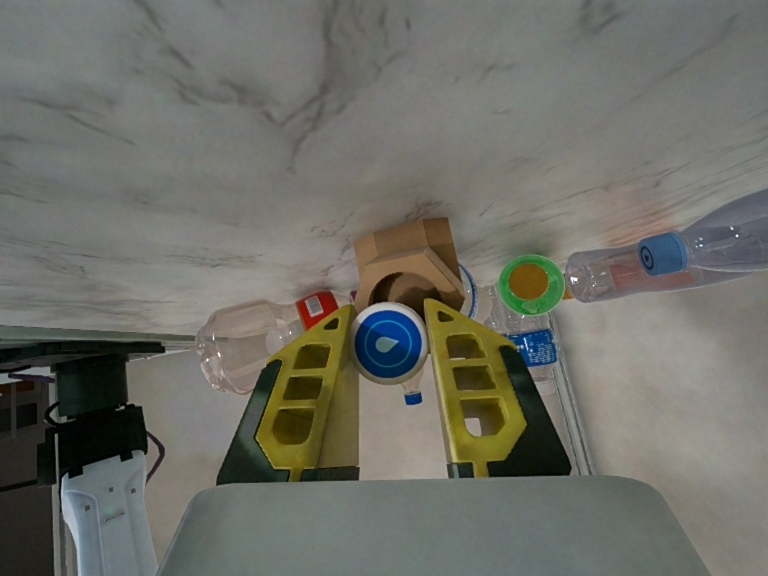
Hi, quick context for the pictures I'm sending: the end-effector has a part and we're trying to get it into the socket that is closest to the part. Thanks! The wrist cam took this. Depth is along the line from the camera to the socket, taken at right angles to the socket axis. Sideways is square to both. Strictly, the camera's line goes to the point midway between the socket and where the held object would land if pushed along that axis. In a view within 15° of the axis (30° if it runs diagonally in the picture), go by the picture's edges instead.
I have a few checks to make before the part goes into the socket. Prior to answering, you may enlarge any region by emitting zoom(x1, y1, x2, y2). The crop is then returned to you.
zoom(290, 250, 470, 430)
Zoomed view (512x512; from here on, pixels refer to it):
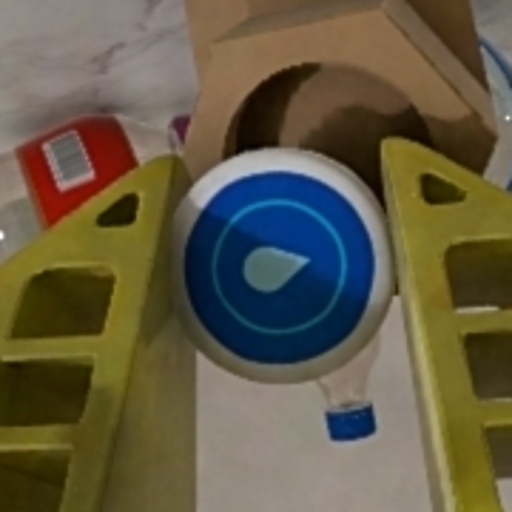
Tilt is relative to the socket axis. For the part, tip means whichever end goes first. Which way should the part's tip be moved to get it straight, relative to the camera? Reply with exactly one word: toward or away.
toward
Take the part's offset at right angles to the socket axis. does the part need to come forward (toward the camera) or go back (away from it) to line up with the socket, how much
forward, 11 mm
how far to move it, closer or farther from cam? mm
closer, 11 mm
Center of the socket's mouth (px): (327, 167)
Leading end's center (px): (284, 256)
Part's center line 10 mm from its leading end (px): (280, 262)
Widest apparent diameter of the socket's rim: 216 px
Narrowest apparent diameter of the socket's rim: 203 px
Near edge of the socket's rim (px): (369, 70)
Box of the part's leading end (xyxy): [178, 148, 392, 365]
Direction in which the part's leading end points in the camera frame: [0.07, 0.07, 0.99]
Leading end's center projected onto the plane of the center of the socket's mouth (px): (296, 230)
